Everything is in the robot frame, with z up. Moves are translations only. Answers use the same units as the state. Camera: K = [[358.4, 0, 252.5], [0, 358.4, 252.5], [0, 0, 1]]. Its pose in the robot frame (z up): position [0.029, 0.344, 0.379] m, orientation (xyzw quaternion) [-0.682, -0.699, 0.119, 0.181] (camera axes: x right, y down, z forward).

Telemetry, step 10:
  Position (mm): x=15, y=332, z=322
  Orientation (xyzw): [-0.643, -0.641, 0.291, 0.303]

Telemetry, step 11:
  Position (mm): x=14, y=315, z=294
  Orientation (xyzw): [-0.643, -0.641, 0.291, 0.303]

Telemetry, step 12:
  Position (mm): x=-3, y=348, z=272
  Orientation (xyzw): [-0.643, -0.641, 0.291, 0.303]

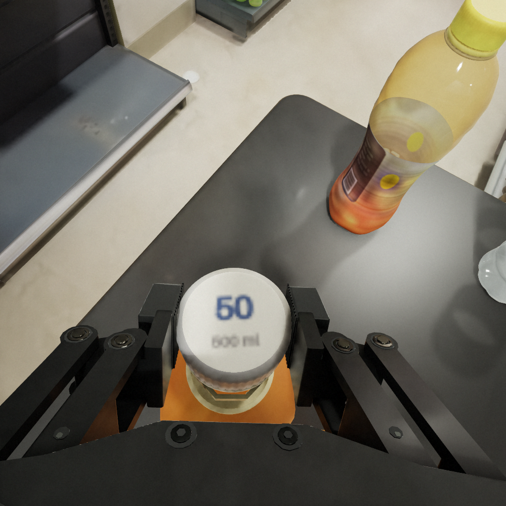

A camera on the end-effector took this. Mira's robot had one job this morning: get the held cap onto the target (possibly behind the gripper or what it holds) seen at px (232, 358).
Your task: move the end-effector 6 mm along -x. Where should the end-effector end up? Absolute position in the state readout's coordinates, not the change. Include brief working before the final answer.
Now at x=-3, y=348, z=272
Move by x=-6, y=0, z=0
x: -3 - 6 = -9
y: 348 + 0 = 348
z: 272 + 0 = 272
Answer: x=-9, y=348, z=272

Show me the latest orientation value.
[-0.643, -0.641, 0.291, 0.303]

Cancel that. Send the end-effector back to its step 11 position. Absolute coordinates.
x=14, y=315, z=294
